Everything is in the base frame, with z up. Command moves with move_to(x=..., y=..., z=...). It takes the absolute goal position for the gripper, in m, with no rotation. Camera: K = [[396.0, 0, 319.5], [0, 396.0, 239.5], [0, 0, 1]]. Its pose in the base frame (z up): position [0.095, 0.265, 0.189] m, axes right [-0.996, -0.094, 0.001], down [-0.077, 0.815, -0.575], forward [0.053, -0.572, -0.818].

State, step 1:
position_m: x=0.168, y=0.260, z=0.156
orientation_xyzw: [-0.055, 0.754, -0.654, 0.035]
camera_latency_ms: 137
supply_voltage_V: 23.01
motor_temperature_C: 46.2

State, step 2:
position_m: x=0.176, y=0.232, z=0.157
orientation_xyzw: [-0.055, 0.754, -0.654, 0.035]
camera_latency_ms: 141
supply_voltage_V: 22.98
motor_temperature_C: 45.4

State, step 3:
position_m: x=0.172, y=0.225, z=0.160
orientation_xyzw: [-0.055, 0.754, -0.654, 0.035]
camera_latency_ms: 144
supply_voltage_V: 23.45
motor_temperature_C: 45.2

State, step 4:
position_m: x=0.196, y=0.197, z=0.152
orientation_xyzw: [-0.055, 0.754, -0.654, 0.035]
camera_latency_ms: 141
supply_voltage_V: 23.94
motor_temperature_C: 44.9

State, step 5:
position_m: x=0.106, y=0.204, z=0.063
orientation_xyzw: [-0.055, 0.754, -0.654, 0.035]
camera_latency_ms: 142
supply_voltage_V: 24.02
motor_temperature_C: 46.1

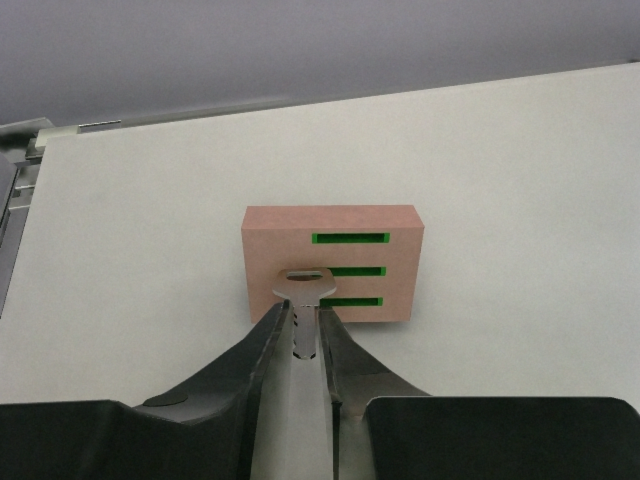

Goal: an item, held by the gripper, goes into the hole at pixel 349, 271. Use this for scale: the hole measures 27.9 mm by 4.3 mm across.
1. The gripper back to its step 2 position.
move_to(x=0.176, y=0.232, z=0.157)
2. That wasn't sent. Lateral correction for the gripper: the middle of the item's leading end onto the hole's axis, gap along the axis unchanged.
move_to(x=0.087, y=0.203, z=0.060)
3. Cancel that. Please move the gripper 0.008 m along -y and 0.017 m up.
move_to(x=0.106, y=0.196, z=0.080)
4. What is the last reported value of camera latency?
142 ms
